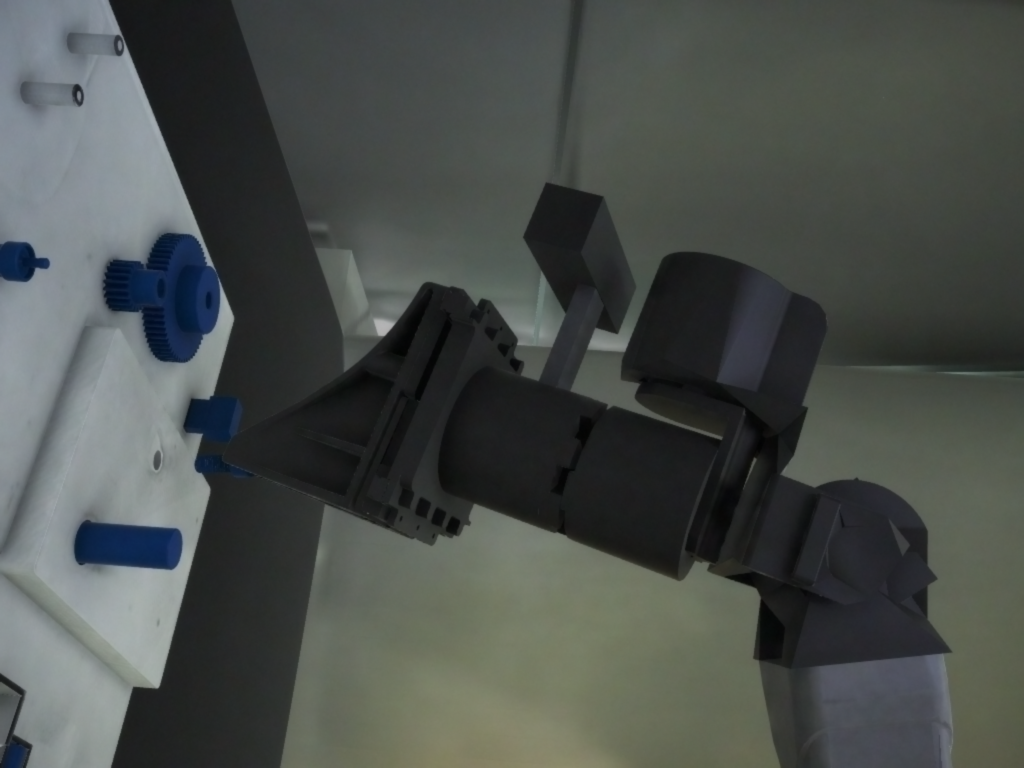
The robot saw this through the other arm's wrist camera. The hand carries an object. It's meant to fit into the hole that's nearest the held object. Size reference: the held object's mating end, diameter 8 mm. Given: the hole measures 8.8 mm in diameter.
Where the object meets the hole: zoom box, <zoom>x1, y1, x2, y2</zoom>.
<zoom>110, 410, 240, 540</zoom>
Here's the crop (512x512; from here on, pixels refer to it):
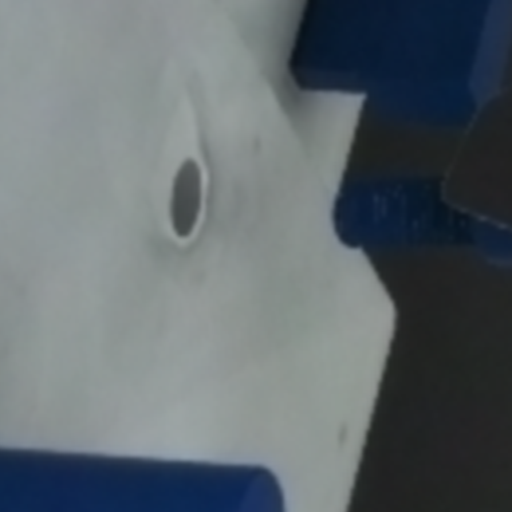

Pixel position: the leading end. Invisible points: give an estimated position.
(353, 212)

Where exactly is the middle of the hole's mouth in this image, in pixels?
(187, 198)

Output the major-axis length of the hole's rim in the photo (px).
78 px

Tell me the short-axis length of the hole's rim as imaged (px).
29 px

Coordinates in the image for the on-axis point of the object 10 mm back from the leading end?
(426, 211)

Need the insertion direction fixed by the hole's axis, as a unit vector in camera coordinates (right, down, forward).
[-1.00, -0.07, 0.05]

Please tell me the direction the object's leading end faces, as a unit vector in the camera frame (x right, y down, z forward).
[-0.94, 0.05, 0.35]

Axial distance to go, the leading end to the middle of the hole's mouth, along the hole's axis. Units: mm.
18.9 mm

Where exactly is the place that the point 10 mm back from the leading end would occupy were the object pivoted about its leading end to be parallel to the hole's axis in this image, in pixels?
(438, 219)

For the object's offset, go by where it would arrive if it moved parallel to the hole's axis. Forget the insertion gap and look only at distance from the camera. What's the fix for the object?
Move it toward the camera.

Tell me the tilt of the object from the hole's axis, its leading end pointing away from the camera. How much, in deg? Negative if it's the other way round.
18

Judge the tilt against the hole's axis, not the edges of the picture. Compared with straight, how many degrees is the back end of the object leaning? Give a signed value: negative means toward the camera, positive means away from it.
-18°

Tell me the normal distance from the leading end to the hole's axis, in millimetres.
1.8 mm
